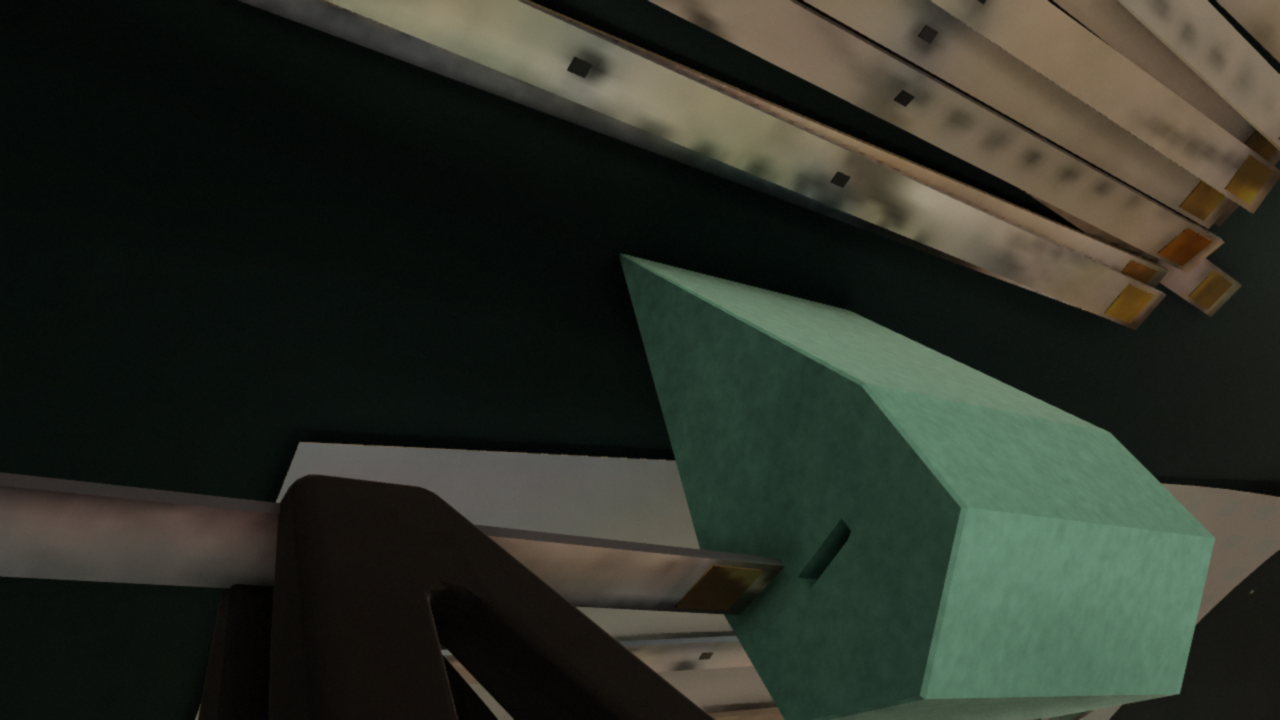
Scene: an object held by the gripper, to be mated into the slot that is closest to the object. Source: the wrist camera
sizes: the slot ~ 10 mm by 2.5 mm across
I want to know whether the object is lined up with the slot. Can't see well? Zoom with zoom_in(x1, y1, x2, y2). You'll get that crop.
zoom_in(530, 320, 930, 720)
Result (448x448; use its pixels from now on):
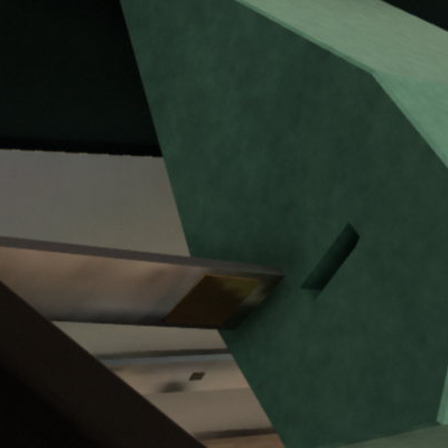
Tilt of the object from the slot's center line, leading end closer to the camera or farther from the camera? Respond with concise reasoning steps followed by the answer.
If it were straight, the object would be seen about 47° from end-on
It's seen about 37° from end-on
Its back end leans 47 - 37 = 10° closer to the camera, so its leading end points farther from the camera
=> Farther
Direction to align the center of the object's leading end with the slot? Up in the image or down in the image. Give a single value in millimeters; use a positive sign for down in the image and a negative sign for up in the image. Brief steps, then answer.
Leading end at [256, 298], slot at [329, 264]
Gap along the axis ≈ 1.8 mm
Pushed straight in, it lands at [268, 299]
Its miss has a component of 39.1 px down in the image
Scale that way ≈ 9.41 px/mm
Offset = 39.1 / 9.41 = 4.2 mm
=> -4.2
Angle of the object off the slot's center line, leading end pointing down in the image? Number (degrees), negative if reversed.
1
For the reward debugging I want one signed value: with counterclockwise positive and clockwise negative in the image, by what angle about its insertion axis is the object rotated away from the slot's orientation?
-2°
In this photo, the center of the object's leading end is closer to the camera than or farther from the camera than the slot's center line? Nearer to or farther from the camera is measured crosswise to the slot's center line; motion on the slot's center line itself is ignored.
Farther
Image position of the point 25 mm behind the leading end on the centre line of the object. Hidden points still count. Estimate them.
[99, 286]
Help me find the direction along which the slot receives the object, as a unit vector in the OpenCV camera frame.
[0.79, 0.15, 0.59]
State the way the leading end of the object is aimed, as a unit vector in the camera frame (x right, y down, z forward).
[0.68, 0.18, 0.72]
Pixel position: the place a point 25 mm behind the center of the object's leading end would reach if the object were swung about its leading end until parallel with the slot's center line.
[70, 288]
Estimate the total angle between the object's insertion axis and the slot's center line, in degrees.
10 degrees
